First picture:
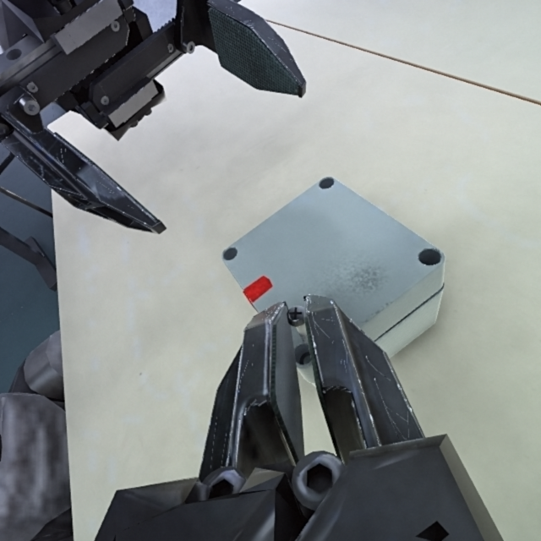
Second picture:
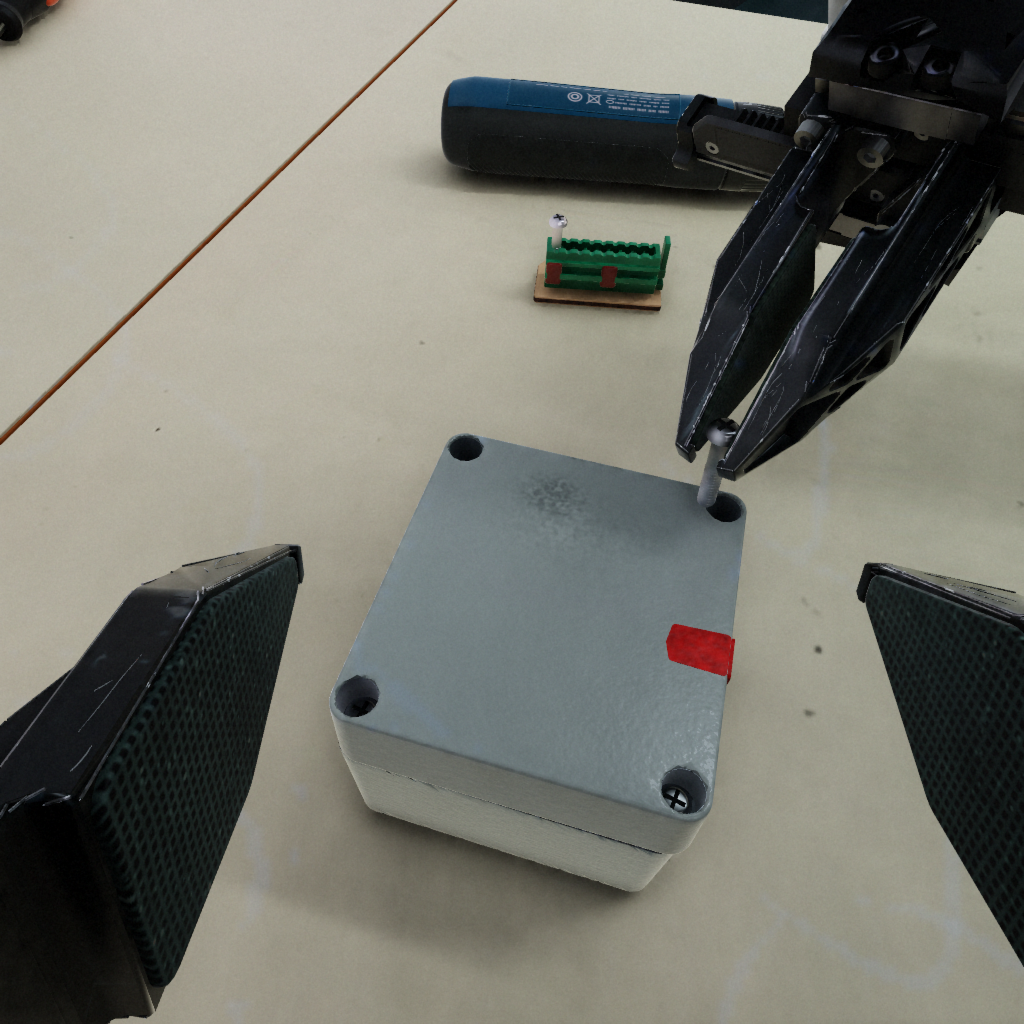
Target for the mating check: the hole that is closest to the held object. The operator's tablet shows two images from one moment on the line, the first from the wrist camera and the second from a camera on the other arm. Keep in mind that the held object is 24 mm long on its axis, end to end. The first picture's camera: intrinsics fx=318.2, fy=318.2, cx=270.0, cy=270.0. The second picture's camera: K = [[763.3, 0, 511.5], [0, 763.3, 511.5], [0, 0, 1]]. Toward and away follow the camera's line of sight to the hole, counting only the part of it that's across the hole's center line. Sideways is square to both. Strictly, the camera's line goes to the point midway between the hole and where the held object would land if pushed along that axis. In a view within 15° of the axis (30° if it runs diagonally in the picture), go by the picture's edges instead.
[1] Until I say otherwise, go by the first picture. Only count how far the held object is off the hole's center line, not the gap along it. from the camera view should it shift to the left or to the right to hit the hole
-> to the left
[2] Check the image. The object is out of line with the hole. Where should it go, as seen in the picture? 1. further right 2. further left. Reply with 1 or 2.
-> 2
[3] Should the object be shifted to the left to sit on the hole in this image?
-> Yes
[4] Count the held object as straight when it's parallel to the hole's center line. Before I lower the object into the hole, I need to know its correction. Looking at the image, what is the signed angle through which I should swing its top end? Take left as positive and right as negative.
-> 4°
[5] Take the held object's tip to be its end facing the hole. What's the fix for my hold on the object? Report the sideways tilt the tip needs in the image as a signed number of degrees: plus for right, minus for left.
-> 4°
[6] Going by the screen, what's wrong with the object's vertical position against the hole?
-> It's high
